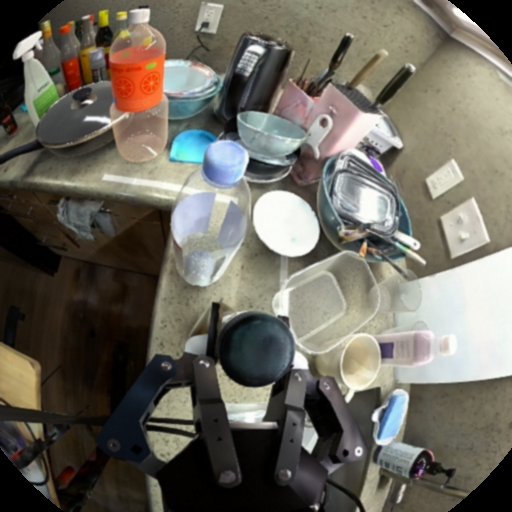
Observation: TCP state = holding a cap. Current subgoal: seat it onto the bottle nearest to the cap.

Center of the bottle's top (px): (247, 336)
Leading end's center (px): (252, 345)
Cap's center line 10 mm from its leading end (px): (257, 350)
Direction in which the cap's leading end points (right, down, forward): [-0.24, 0.12, 0.96]
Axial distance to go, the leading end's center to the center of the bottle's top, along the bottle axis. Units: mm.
Hard to tell from nearly end-on: roughly 20 to 37 mm. A look from the side would settle it.
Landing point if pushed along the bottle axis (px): (243, 343)
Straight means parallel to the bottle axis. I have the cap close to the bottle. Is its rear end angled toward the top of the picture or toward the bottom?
Bottom
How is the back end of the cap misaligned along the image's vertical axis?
Tilted down
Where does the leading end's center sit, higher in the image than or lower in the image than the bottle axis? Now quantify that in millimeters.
5.1 mm lower
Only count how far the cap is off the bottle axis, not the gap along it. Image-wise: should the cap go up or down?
Up
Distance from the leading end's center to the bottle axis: 5.8 mm
